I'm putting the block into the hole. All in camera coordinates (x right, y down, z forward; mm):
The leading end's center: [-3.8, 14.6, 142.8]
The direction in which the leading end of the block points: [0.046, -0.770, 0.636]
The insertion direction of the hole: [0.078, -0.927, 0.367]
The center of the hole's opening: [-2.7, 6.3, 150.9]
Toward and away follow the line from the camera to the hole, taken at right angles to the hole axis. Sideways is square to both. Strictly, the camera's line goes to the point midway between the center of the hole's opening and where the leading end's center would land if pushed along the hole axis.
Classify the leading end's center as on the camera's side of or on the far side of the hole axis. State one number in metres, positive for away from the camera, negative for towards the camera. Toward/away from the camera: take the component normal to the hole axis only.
-0.004
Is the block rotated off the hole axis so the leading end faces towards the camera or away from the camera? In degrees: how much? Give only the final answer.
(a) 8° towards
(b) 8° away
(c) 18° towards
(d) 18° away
d
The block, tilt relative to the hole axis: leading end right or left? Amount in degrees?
left, 1°
